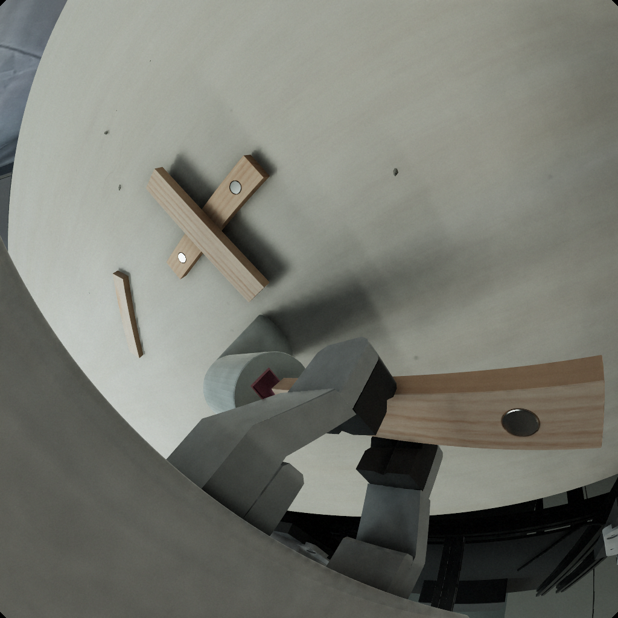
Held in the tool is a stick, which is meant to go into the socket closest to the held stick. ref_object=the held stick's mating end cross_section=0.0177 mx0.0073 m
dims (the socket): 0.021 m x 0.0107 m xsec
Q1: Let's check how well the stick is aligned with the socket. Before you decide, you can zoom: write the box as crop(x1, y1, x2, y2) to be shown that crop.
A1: crop(250, 340, 350, 440)
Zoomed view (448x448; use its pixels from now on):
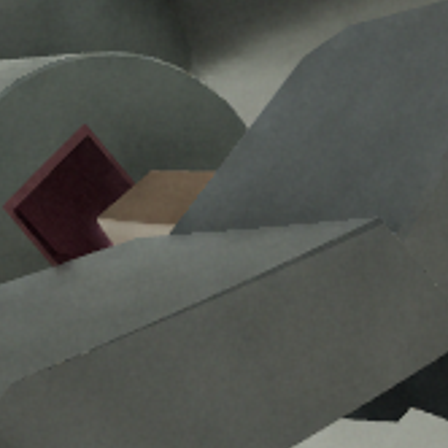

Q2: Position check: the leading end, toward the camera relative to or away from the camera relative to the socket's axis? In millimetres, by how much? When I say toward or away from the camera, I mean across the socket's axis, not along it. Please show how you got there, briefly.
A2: Leading end at (173, 269), socket at (118, 251)
Gap along the axis ≈ 7.8 mm
Pushed straight in, it lands at (133, 261)
Its miss has a component of 16.3 px away from the camera
Scale that way ≈ 9.24 px/mm
Offset = 16.3 / 9.24 = 1.8 mm
=> Away, 1.8 mm

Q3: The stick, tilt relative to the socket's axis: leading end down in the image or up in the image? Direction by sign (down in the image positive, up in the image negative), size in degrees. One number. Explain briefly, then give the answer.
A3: Leading end at (173, 269)
10 mm back along its center line: (235, 276)
If it were straight, that would be at (232, 280)
The difference has a component of 4.3 px up in the image
At about 11.65 px/mm, that's 4.3 / 11.65 = 0.4 mm
Its back end leans asin(0.4 / 10) = 2° that way, so its leading end points down in the image
=> 2

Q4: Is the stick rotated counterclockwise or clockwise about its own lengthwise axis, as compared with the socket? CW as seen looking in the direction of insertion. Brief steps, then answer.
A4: Across its leading end, its midline runs from (146, 294) to (200, 244)
Matched to the socket, that would run from (149, 297) to (197, 241)
So it's rolled about 7° clockwise
=> Clockwise

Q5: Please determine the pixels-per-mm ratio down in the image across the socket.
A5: 10.3

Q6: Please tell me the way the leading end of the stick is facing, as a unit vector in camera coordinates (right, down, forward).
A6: [-0.58, 0.19, 0.79]

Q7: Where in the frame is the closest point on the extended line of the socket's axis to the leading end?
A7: (158, 259)
